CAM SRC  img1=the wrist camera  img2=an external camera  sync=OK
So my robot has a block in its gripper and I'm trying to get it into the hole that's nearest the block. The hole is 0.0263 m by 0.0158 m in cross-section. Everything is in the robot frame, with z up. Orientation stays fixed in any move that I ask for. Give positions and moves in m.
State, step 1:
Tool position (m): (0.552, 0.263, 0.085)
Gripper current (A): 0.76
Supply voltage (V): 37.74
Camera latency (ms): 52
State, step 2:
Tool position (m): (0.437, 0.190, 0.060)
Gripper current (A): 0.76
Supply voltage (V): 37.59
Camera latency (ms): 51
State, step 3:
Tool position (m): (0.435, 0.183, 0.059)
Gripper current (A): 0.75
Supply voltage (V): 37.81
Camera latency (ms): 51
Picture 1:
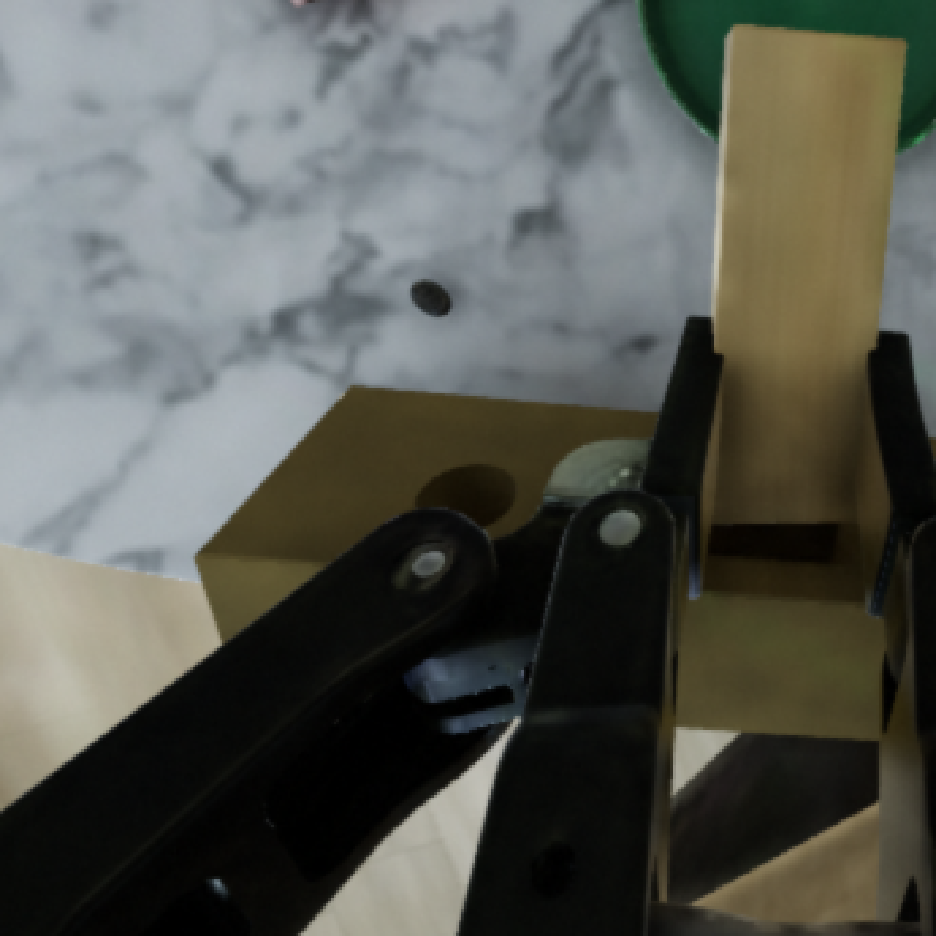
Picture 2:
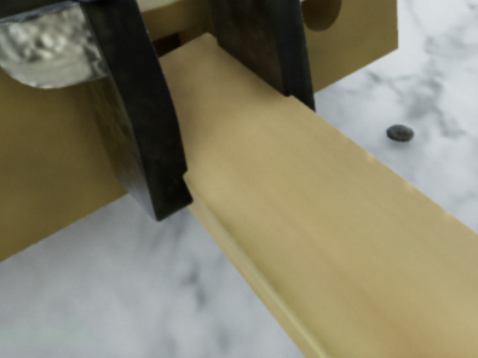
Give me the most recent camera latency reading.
51 ms
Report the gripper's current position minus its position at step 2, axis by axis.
(-0.002, -0.007, -0.001)
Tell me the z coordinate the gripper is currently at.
0.059
